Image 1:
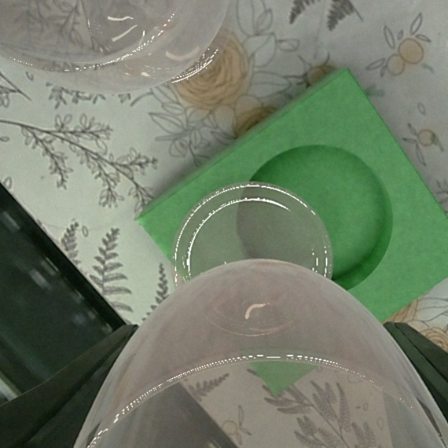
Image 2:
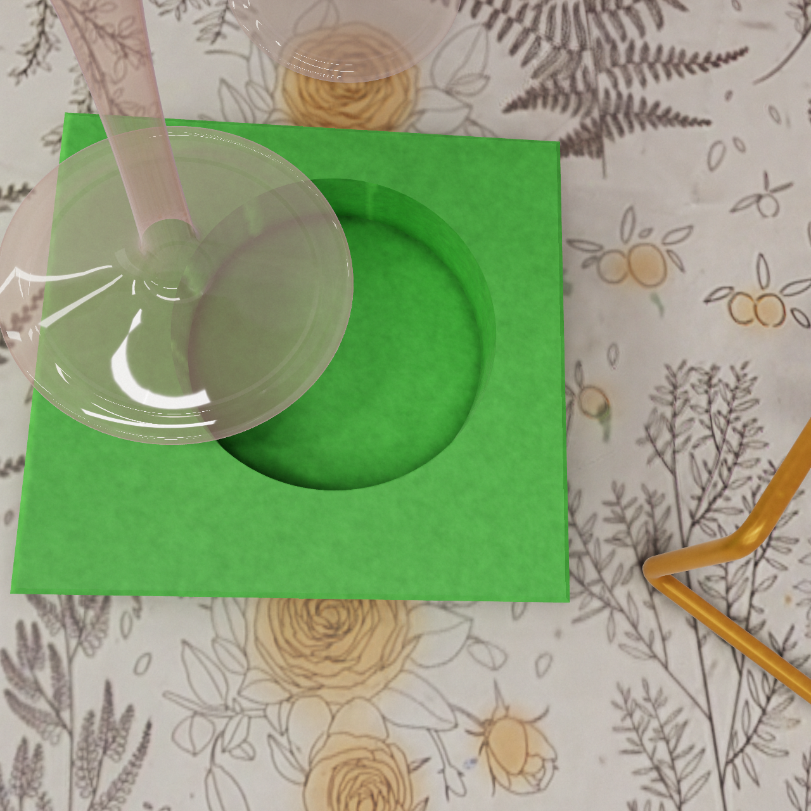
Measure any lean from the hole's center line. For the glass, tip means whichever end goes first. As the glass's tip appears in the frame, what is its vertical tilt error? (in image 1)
Tip tilted down
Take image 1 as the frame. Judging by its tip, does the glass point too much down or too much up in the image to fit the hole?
down
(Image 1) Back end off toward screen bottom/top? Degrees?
Toward screen top, 6.7°
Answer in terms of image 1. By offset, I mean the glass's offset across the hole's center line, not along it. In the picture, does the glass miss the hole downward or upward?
It misses downward in the picture.
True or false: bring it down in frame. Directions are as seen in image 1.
False
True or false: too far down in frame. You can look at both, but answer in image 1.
True
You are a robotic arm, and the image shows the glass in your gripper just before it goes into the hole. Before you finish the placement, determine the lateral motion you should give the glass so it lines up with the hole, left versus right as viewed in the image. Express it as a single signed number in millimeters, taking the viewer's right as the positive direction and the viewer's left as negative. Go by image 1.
+28.6 mm
